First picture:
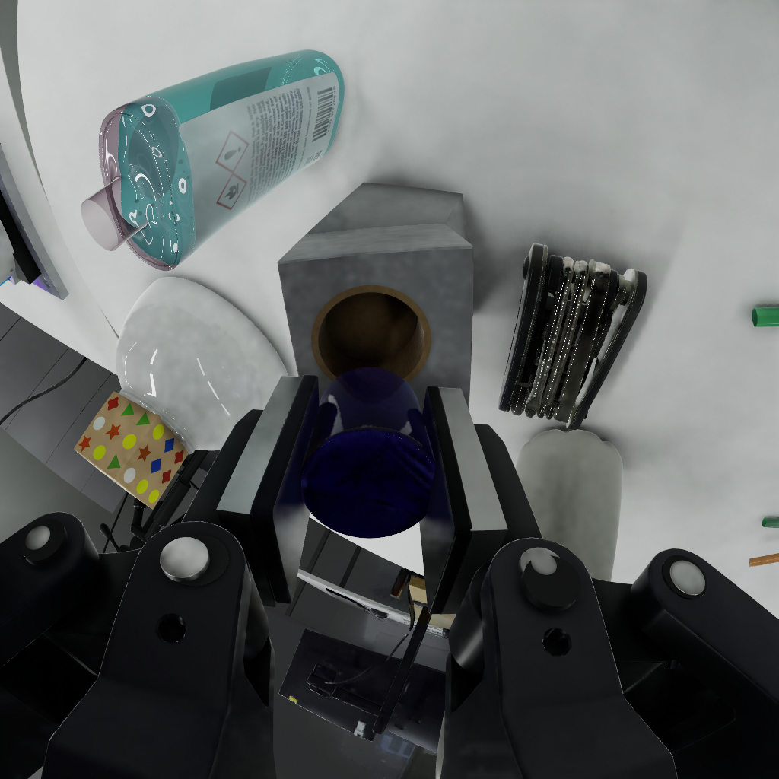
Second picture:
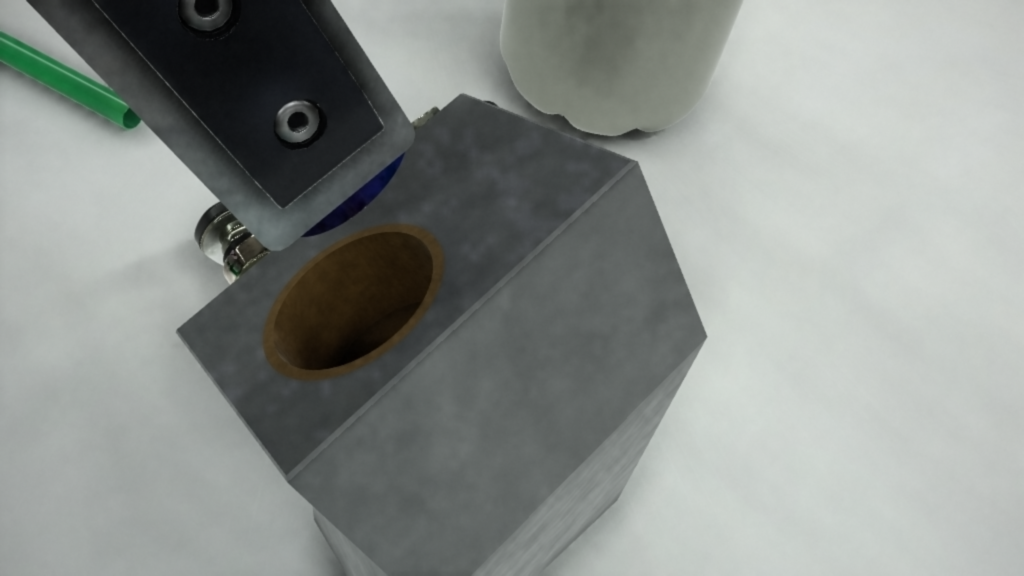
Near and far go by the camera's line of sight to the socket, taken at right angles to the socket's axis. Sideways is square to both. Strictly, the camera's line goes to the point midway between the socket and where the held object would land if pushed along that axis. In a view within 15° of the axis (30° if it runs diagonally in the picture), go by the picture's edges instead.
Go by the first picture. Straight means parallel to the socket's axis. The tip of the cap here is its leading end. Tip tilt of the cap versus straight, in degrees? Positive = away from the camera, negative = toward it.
+8°
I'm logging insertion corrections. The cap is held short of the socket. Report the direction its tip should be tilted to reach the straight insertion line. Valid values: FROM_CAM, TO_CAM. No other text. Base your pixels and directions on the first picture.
TO_CAM
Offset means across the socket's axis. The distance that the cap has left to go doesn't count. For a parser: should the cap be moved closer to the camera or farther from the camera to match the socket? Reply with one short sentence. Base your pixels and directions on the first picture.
It should be moved closer to the camera.
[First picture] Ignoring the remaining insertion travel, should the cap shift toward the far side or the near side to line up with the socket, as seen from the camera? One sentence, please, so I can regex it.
It should shift toward the near side.
